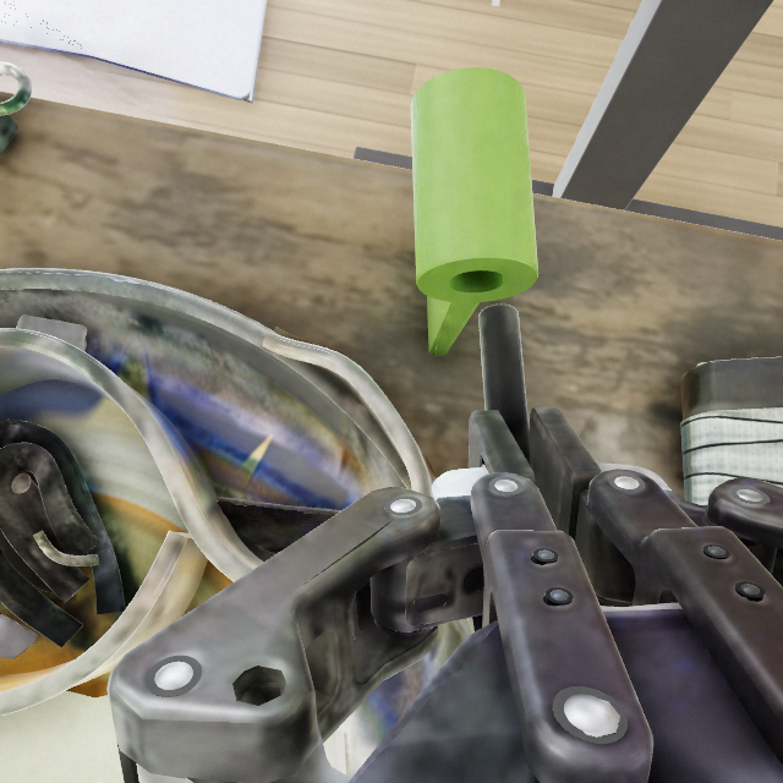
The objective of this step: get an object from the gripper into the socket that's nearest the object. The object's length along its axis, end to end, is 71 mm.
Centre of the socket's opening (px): x=476, y=282
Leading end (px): x=497, y=309
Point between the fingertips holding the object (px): x=514, y=445
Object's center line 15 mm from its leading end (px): x=502, y=366
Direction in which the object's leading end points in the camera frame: [-0.04, -0.97, 0.26]
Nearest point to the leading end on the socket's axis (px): x=478, y=314
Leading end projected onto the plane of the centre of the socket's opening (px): x=495, y=276

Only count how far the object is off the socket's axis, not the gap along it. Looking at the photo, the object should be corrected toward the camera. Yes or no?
No

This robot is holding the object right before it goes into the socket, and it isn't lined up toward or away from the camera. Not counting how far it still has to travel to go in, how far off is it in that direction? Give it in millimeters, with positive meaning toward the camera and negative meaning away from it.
+2.7 mm

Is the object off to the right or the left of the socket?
It's off to the right.

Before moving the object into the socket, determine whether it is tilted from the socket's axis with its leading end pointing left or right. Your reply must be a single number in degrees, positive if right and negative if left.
-1

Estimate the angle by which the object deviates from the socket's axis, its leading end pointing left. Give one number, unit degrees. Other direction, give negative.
1
